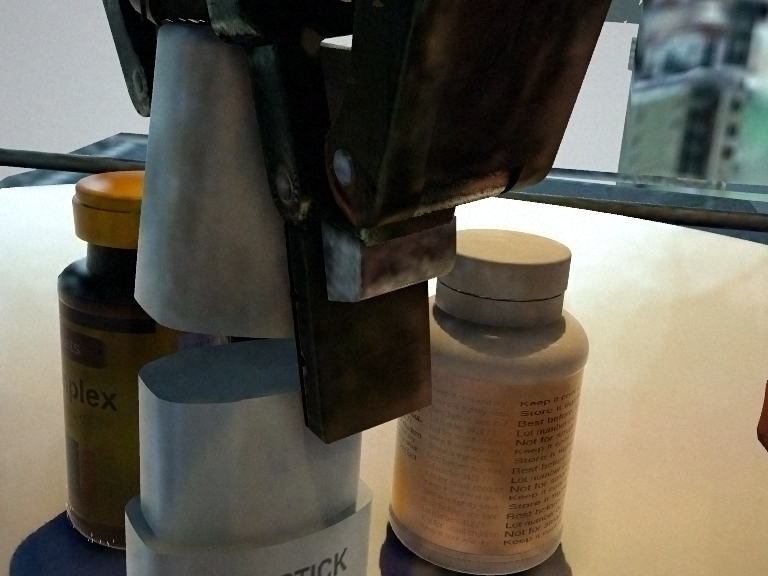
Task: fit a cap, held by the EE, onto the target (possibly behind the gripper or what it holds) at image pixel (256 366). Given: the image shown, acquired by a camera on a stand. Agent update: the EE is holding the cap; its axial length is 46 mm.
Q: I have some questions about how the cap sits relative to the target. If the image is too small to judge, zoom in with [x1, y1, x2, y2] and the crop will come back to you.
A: [90, 140, 490, 540]
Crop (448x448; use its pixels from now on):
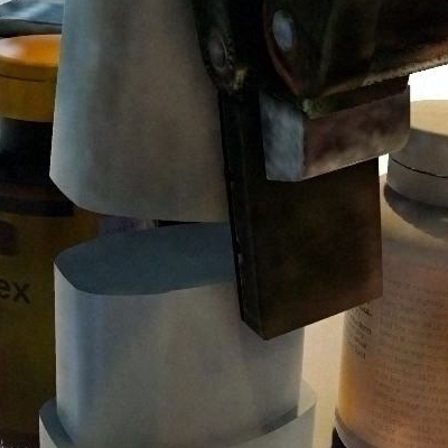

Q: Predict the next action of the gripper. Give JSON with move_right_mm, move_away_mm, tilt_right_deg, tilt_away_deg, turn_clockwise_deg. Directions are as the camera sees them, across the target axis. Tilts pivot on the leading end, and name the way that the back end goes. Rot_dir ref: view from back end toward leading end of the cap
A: {"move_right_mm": -2.4, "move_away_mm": 0.7, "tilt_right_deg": -5, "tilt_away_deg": -1, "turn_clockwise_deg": 0}
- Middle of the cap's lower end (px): (203,187)
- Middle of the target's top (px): (186,253)
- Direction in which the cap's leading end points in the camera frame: [-0.16, 0.95, 0.27]
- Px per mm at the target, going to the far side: 2.5
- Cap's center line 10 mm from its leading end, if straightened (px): (205,125)
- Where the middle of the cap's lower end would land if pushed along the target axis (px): (201,255)
